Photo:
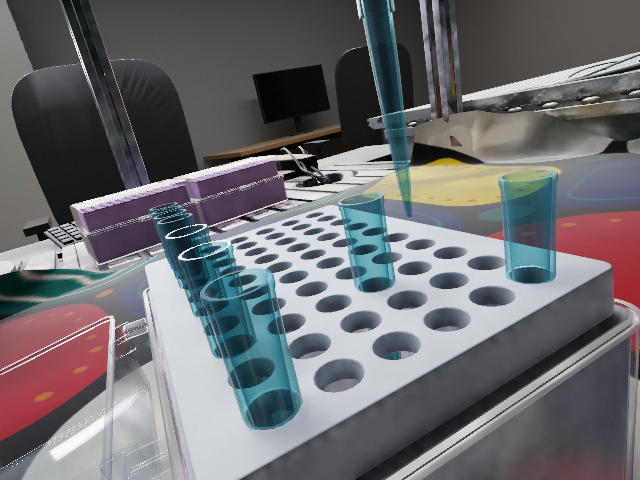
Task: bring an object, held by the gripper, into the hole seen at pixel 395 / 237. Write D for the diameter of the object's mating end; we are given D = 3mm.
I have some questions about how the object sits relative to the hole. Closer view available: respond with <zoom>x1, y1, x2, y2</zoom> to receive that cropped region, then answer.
<zoom>300, 100, 490, 290</zoom>
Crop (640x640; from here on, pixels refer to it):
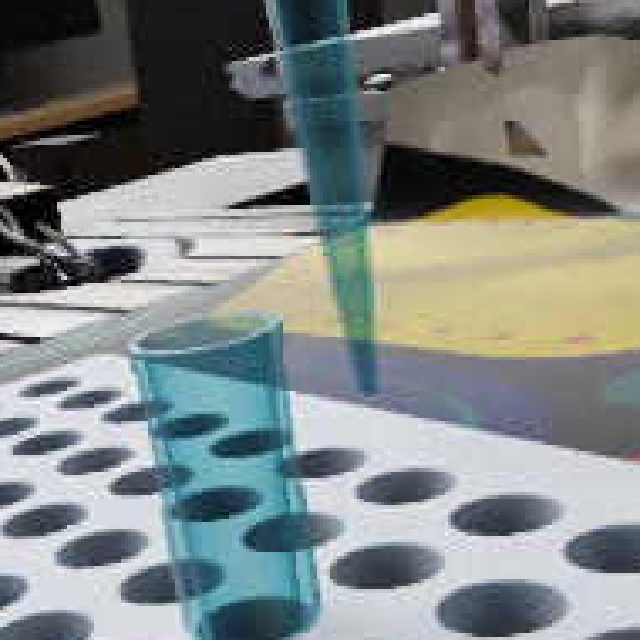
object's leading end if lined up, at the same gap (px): [314, 415]
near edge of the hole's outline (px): [323, 477]
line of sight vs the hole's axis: 71°
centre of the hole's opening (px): [322, 462]
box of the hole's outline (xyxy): [277, 446, 368, 478]
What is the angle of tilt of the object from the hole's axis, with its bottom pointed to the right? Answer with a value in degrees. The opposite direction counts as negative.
0
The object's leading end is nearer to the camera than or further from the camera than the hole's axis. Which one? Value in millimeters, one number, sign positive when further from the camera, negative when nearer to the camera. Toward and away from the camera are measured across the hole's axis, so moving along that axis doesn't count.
2.8
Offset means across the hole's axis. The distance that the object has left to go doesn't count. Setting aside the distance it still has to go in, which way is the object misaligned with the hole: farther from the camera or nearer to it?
Farther
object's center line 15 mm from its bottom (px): [341, 219]
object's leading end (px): [369, 396]
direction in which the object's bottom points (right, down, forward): [0.22, 0.93, 0.29]
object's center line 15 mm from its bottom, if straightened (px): [342, 219]
